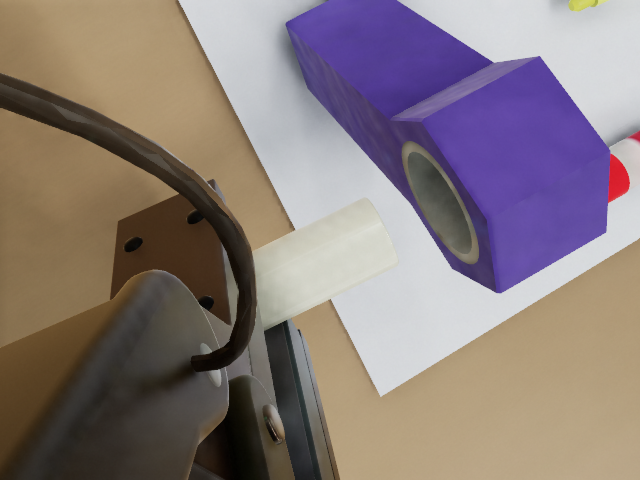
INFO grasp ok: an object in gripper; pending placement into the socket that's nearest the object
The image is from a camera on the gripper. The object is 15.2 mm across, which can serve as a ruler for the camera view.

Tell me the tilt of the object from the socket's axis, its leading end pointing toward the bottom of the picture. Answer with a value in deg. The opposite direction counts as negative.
3

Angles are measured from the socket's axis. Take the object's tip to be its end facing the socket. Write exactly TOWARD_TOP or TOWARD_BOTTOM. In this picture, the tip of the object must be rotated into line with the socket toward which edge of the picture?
TOWARD_TOP

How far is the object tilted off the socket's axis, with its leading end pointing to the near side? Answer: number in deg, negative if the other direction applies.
4

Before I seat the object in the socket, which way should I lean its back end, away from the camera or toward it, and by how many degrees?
Toward the camera, by 4 degrees.

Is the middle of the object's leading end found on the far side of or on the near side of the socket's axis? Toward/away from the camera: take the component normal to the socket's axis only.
Far side

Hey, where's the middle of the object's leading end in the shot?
(382, 230)

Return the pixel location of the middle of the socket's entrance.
(438, 203)

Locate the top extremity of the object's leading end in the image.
(365, 196)

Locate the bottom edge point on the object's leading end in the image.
(399, 265)

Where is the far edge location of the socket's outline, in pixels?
(424, 210)

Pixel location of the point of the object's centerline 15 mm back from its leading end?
(314, 263)

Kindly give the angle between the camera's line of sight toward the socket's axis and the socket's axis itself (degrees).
73

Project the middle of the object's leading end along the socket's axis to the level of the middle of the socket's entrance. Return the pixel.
(418, 210)

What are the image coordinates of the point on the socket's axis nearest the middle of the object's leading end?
(397, 226)

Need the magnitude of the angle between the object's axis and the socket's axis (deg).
5
